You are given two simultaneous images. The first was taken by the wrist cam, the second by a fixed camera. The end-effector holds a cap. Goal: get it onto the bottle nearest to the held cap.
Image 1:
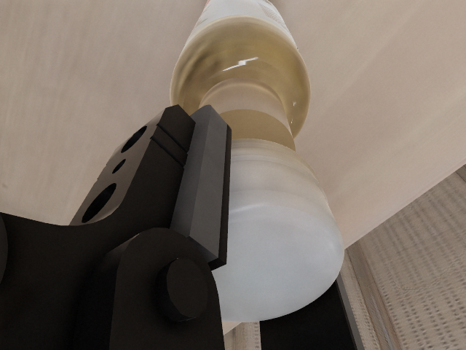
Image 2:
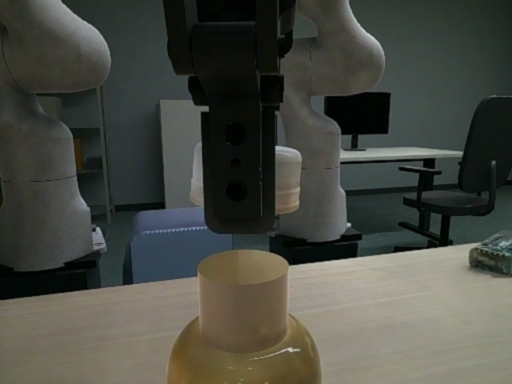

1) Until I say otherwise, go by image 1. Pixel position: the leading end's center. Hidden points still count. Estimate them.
(242, 207)
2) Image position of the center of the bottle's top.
(242, 157)
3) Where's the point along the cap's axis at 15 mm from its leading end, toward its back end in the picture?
(248, 253)
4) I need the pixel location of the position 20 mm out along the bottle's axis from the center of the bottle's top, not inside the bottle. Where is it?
(244, 199)
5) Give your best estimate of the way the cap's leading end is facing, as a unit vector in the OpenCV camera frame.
[-0.06, -0.58, 0.82]
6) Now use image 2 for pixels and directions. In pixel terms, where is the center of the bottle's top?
(243, 265)
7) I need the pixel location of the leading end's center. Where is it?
(244, 201)
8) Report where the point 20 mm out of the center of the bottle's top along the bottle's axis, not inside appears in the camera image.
(242, 214)
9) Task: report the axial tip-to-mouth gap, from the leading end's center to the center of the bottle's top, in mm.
25
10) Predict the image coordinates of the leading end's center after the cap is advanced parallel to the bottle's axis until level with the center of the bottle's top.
(245, 263)
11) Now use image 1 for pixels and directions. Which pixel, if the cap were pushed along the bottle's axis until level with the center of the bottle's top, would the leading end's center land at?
(240, 153)
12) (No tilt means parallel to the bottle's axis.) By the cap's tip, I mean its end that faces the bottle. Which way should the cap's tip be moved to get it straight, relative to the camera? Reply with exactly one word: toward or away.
toward
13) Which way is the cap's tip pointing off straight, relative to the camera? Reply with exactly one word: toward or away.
away
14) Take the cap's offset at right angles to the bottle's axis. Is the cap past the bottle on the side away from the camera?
No
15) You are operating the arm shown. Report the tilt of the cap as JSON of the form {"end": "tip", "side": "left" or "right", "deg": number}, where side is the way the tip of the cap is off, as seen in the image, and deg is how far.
{"end": "tip", "side": "left", "deg": 4}
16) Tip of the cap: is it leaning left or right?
Left.
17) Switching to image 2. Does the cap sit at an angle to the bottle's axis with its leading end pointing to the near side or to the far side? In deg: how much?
0°
